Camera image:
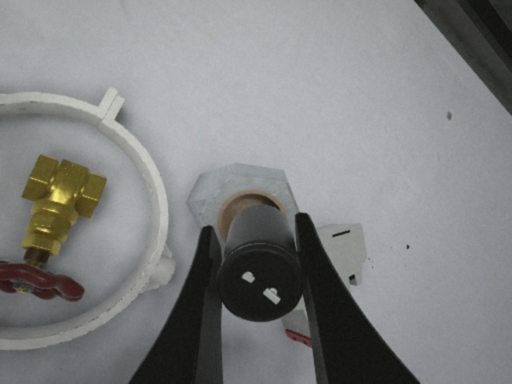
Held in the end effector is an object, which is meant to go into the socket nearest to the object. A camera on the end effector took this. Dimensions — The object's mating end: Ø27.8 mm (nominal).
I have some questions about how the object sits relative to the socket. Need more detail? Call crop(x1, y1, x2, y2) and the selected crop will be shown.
crop(170, 140, 360, 330)
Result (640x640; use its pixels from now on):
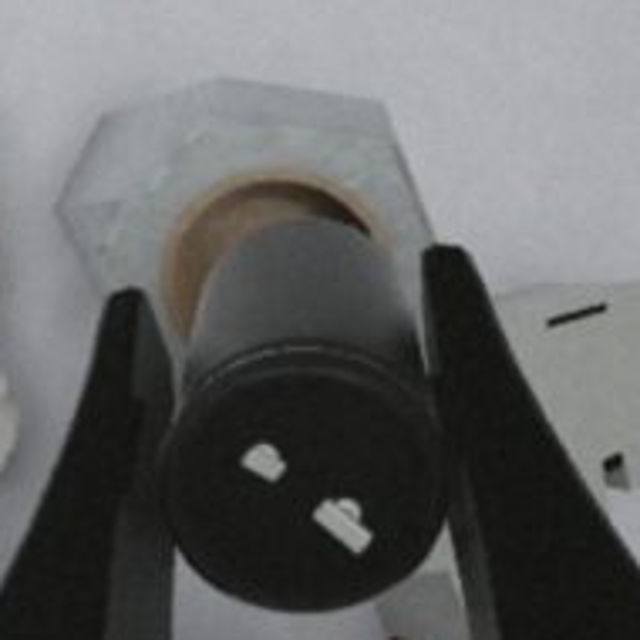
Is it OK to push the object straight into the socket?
Not yet. Shift the object 4 mm left and 3 mm away from the camera. Then push it straight in.
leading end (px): (305, 313)
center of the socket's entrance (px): (277, 280)
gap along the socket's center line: 19 mm
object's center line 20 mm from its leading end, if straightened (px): (304, 383)
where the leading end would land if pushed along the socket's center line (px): (306, 260)
